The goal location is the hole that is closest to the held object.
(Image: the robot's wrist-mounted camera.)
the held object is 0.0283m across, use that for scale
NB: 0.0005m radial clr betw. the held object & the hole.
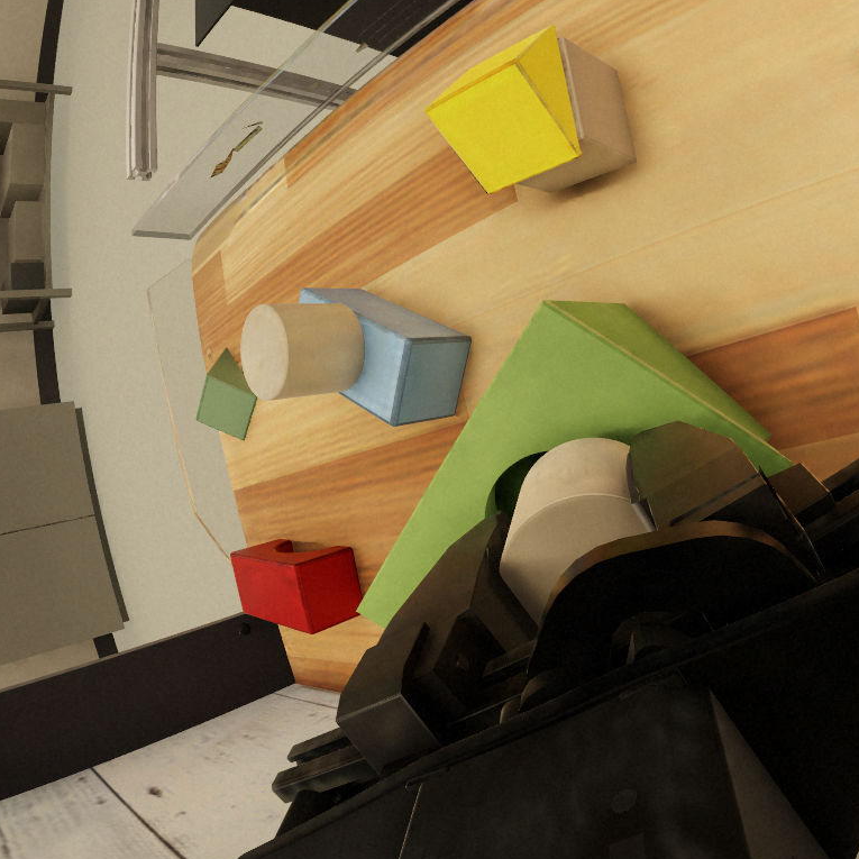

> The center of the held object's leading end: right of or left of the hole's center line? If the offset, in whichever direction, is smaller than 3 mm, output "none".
right
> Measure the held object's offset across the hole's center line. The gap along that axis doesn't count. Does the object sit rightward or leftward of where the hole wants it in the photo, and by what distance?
Rightward, 7.1 mm
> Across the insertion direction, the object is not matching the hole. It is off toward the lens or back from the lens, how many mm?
Toward the lens, 5.1 mm.
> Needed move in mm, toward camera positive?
-5.1 mm
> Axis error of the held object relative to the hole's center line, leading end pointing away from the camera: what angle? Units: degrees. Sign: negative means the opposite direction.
-4.0
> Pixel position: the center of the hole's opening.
[557, 521]
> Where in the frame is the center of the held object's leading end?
[593, 509]
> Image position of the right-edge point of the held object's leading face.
[668, 509]
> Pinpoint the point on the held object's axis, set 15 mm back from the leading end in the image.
[594, 542]
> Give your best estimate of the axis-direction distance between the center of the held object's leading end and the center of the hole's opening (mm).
7.6 mm
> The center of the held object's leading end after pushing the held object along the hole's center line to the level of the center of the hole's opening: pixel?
[592, 497]
